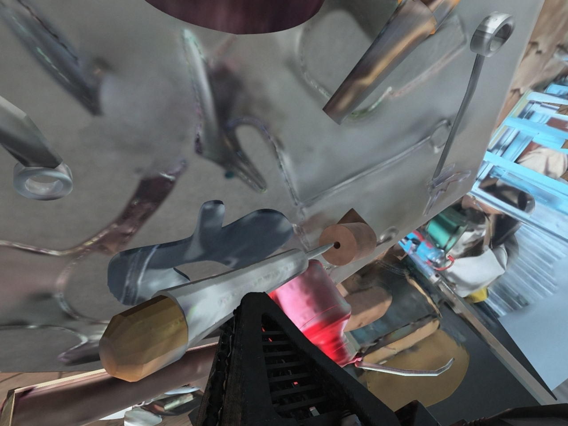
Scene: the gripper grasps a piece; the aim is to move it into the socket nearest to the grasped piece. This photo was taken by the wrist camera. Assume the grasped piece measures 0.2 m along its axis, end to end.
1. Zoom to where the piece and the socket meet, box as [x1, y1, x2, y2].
[280, 200, 380, 300]
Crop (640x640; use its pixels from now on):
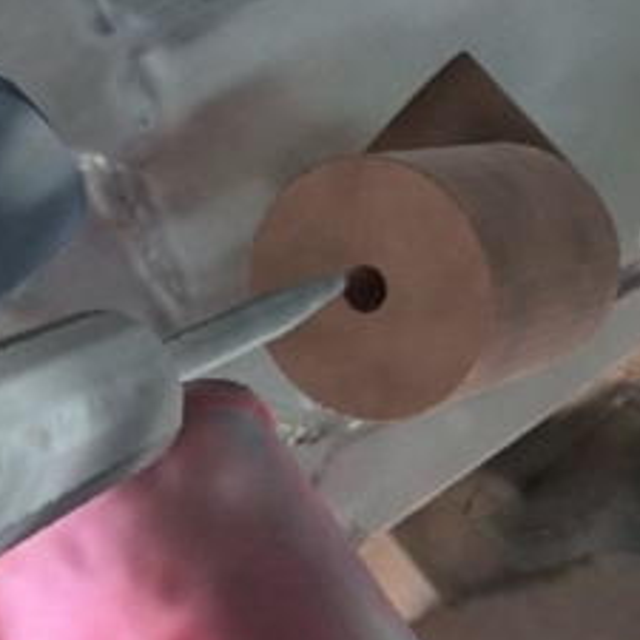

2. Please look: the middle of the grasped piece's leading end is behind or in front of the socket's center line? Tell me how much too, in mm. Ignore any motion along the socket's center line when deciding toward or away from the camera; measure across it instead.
3 mm behind

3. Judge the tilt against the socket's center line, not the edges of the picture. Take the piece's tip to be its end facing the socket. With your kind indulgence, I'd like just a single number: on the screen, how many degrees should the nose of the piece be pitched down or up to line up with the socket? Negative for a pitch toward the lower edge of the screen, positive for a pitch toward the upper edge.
-5°

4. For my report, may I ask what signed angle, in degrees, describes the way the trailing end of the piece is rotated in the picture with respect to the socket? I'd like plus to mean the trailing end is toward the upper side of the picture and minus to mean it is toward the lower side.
-5°

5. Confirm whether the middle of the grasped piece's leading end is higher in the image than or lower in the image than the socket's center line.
higher

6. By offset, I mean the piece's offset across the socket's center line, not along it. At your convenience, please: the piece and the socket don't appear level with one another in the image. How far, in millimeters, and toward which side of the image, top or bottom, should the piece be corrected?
Toward the bottom, 2 mm

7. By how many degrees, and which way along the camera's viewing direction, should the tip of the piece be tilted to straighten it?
4° toward the camera
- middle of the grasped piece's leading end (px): (336, 283)
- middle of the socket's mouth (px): (364, 288)
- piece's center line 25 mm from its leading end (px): (271, 314)
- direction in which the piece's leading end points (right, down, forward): [0.53, -0.07, 0.85]
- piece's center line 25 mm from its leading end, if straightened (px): (256, 300)
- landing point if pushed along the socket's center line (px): (342, 281)
